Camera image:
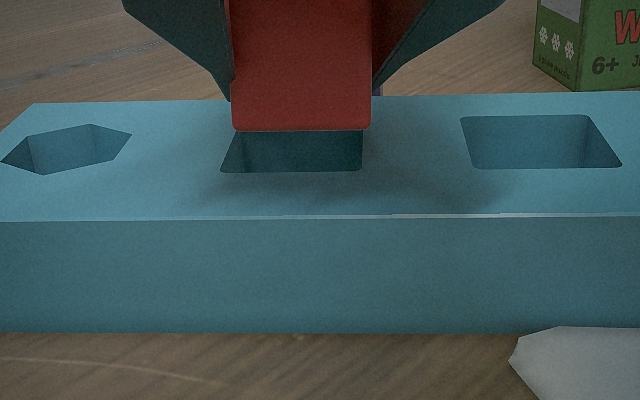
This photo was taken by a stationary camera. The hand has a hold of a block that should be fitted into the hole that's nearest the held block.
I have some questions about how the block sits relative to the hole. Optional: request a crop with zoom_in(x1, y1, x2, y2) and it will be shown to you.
zoom_in(130, 0, 460, 330)
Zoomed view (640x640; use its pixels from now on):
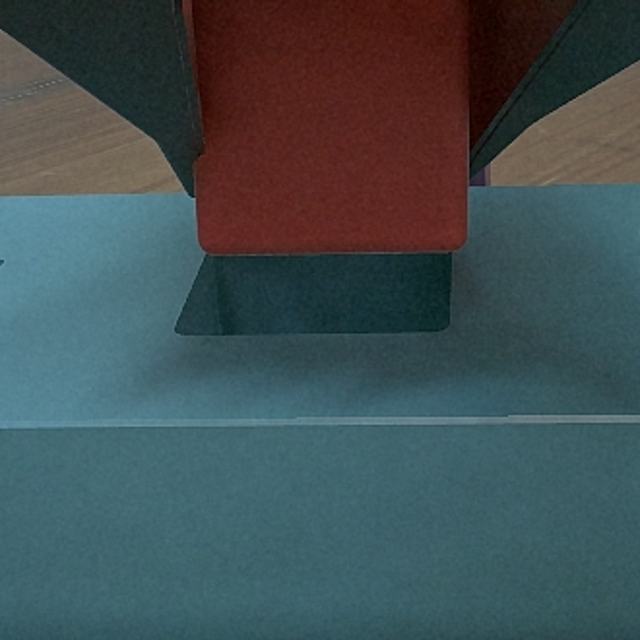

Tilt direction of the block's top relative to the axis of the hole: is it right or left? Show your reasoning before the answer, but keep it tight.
Leading end at [338, 227]
30 mm back along its center line: [332, 41]
If it were straight, that would be at [327, 46]
The difference has a component of 5.5 px right
At about 6.38 px/mm, that's 5.5 / 6.38 = 0.9 mm
Its top leans asin(0.9 / 30) = 2° that way, so its leading end points left
=> Right

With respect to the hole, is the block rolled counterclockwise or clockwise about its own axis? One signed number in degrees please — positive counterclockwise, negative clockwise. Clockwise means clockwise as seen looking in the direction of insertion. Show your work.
Across its leading end, its midline runs from [215, 229] to [462, 225]
Matched to the hole, that would run from [215, 228] to [462, 226]
So it's rolled about 2° counterclockwise
=> 2

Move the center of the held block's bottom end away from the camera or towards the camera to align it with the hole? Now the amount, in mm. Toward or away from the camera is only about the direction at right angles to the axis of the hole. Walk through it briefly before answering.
Leading end at [338, 227], hole at [321, 279]
Gap along the axis ≈ 6.4 mm
Pushed straight in, it lands at [340, 263]
Its miss has a component of 14.2 px away from the camera
Scale that way ≈ 2.33 px/mm
Offset = 14.2 / 2.33 = 6.1 mm
=> Towards, 6.1 mm

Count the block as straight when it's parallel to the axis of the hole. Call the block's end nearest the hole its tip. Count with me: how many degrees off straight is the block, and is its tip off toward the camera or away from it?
8 degrees, toward the camera.

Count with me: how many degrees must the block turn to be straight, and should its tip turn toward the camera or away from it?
8 degrees, away from the camera.

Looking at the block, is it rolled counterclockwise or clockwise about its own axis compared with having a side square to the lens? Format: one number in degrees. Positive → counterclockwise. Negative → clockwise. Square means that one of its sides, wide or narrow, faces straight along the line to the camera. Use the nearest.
-3
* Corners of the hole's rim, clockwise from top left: [214, 234], [453, 229], [449, 332], [170, 336]
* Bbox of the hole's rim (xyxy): [170, 229, 453, 336]
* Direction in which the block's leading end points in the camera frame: [0.02, 0.95, 0.32]
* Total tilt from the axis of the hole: 8°
